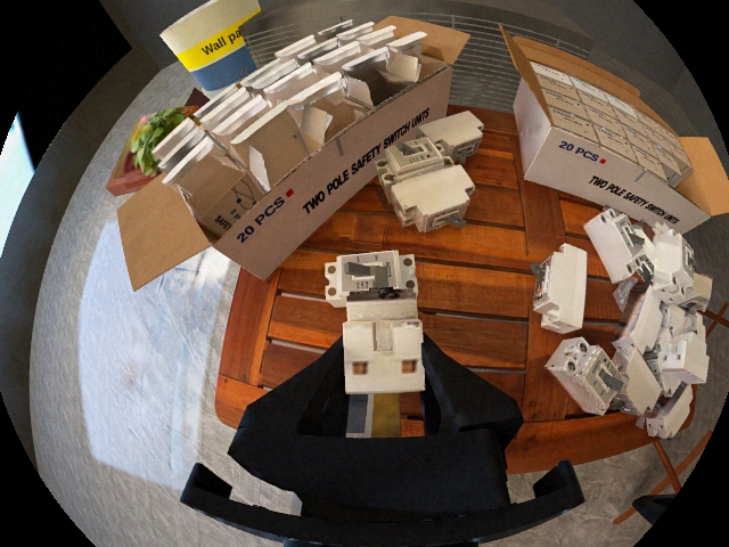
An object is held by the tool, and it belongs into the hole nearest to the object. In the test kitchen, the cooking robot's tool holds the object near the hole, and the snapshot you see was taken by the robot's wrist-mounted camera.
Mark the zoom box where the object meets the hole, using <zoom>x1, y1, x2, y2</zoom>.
<zoom>140, 197, 490, 547</zoom>
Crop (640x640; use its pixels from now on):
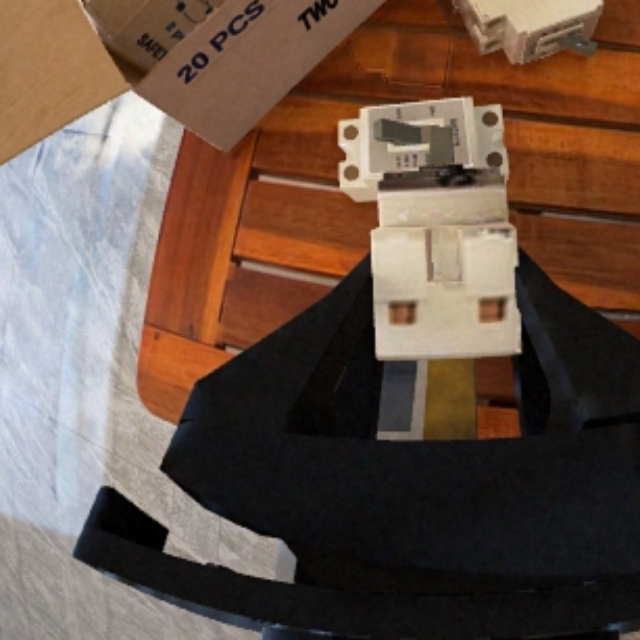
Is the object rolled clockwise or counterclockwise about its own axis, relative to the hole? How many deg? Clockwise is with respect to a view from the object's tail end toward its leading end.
Counterclockwise, 1°
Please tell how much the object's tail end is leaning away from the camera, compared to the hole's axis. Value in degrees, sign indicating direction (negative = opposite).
13
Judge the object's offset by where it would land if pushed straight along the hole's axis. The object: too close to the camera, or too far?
Too close
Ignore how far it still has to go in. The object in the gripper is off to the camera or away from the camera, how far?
To the camera, 10.8 mm.
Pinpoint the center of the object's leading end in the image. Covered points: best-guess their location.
[450, 319]
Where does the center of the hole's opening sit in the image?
[370, 360]
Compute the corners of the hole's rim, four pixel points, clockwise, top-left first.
[344, 311], [428, 312], [409, 432], [287, 423]
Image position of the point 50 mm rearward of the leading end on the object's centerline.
[442, 167]
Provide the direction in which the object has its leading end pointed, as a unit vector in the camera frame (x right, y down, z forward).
[0.06, 0.99, -0.11]
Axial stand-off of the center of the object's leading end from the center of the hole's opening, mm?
20.8 mm
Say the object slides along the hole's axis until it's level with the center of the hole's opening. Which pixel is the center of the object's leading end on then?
[452, 371]
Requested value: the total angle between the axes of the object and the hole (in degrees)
13°
